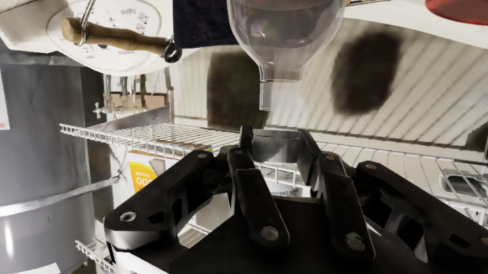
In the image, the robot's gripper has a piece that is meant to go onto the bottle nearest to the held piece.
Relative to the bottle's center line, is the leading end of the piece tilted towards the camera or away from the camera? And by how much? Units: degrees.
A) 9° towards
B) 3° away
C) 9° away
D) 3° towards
C
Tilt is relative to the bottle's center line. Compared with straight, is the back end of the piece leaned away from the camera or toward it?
Toward the camera
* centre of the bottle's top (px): (278, 109)
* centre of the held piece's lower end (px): (276, 130)
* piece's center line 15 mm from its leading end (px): (275, 152)
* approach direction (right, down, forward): [0.02, -0.98, -0.18]
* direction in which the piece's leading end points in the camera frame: [0.05, -1.00, -0.04]
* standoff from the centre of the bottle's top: 13.1 mm
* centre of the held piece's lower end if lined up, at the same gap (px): (277, 129)
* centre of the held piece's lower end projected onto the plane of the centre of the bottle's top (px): (277, 110)
